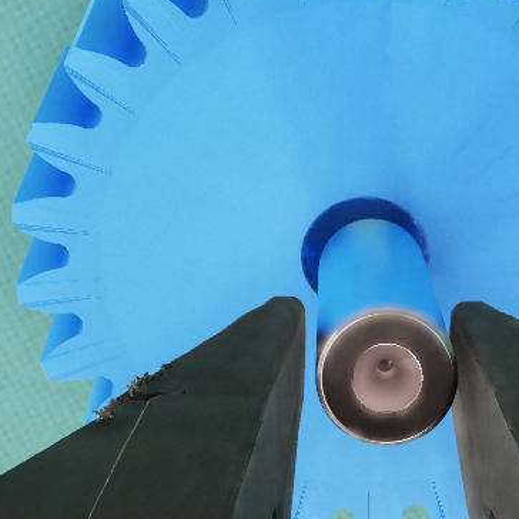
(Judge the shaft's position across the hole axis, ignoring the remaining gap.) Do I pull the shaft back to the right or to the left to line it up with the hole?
left
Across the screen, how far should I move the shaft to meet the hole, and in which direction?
0.6 mm to the left
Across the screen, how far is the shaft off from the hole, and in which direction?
0.6 mm to the right
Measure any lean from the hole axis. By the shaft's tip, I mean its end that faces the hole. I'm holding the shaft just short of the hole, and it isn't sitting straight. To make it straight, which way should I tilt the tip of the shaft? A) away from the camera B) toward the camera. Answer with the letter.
B
